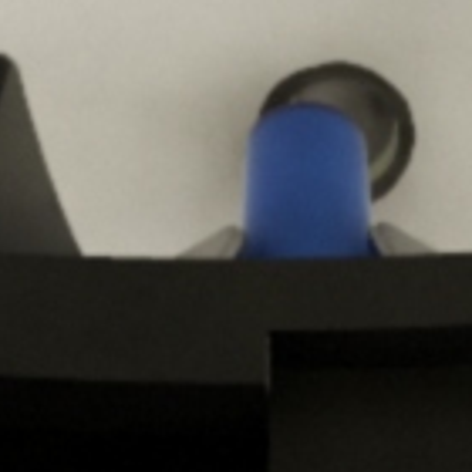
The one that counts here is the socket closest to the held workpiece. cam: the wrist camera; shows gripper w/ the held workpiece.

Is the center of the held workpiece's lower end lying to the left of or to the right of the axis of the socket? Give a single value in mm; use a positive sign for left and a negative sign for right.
4
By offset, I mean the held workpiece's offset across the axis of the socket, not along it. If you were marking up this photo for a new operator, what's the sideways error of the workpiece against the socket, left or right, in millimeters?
Left, 4 mm
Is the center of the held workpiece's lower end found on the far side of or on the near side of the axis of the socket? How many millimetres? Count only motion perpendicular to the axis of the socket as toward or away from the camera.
Near side, 1 mm
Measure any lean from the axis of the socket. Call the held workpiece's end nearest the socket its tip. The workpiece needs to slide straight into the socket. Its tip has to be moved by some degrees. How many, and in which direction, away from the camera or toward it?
19 degrees, away from the camera.
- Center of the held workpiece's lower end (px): (305, 147)
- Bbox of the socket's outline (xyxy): [274, 79, 398, 194]
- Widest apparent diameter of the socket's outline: 124 px
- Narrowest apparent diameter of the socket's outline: 115 px
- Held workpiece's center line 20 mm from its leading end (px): (306, 242)
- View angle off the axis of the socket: 17°
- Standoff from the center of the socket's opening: 6 mm
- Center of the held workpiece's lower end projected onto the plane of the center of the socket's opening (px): (305, 135)
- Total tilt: 19°
